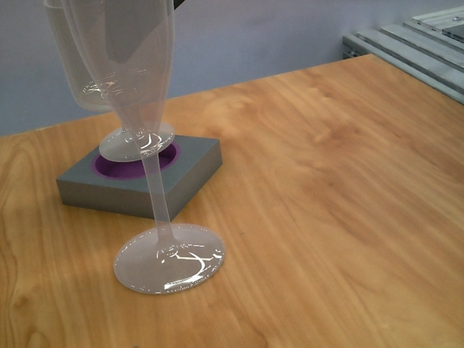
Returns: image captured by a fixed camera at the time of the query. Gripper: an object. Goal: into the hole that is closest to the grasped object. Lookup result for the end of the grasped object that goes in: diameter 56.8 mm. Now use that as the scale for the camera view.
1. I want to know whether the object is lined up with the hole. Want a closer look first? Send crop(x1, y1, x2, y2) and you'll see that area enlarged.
crop(70, 60, 240, 230)
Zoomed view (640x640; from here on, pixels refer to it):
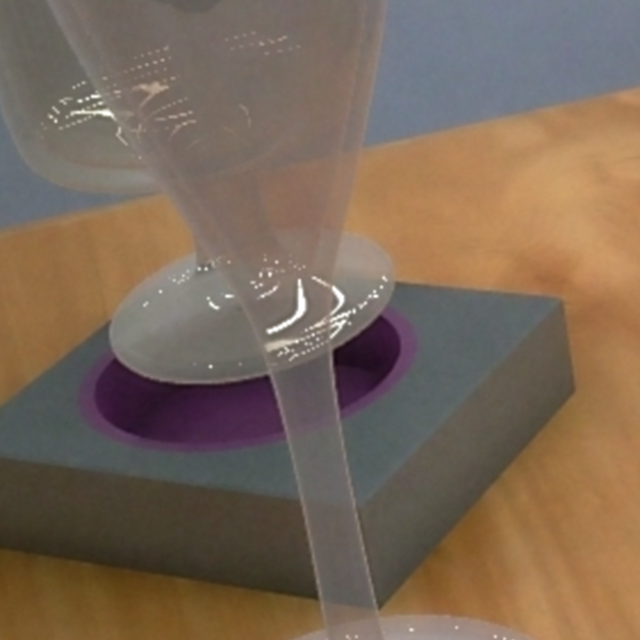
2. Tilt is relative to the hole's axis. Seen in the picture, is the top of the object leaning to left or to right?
left
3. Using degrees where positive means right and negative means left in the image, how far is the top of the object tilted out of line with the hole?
-4°
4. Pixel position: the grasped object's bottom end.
(255, 313)
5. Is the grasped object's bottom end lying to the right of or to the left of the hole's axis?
Right
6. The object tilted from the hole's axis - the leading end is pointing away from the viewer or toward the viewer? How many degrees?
Away, 1°
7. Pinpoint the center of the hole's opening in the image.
(248, 366)
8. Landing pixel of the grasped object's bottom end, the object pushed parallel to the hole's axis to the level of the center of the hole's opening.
(266, 365)
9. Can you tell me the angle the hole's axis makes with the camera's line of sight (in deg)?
64°
